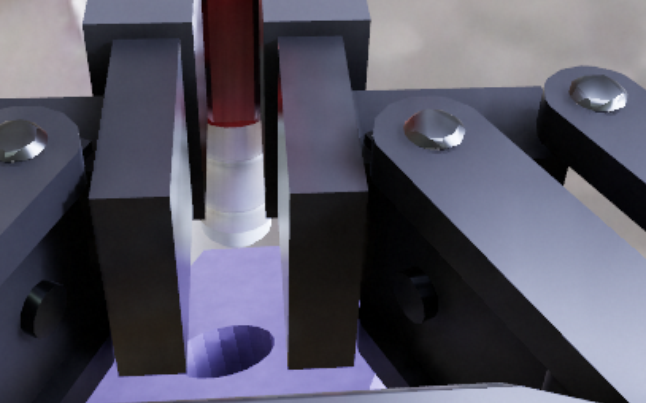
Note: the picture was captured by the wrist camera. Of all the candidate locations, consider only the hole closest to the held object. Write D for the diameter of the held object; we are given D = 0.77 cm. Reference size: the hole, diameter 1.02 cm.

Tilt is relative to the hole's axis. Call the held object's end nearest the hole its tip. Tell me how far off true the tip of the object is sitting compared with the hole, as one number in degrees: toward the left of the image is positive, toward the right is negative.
6.2°

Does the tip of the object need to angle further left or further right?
Further right

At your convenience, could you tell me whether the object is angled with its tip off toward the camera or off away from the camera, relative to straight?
Away

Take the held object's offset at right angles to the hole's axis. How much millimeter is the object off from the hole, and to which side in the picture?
4 mm to the right
